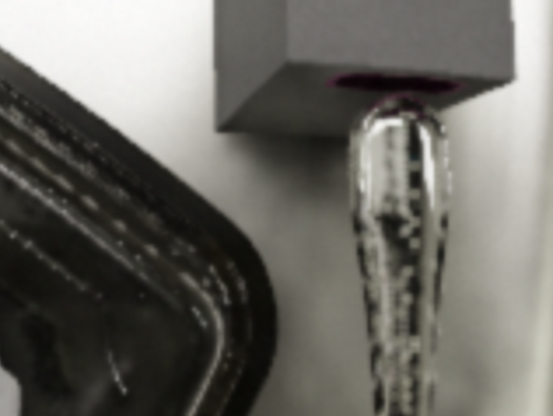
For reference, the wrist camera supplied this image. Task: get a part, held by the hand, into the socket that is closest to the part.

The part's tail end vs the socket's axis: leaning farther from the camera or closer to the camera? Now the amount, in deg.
0°
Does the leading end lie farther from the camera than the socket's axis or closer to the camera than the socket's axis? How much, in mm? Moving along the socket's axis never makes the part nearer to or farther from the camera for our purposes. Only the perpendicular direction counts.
Can't tell exactly from this view: probably between 5.0 mm closer and 9.0 mm farther. A closer look or another angle would help.
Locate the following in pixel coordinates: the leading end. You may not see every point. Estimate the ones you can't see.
[397, 96]
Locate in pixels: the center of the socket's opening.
[397, 83]
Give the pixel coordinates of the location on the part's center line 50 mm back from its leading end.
[404, 344]
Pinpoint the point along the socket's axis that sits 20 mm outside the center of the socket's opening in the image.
[399, 183]
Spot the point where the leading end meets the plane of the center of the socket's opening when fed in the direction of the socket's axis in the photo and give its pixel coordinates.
[397, 88]
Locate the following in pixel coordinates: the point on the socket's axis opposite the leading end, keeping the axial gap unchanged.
[397, 92]
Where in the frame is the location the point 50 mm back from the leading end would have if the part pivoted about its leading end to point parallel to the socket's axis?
[401, 344]
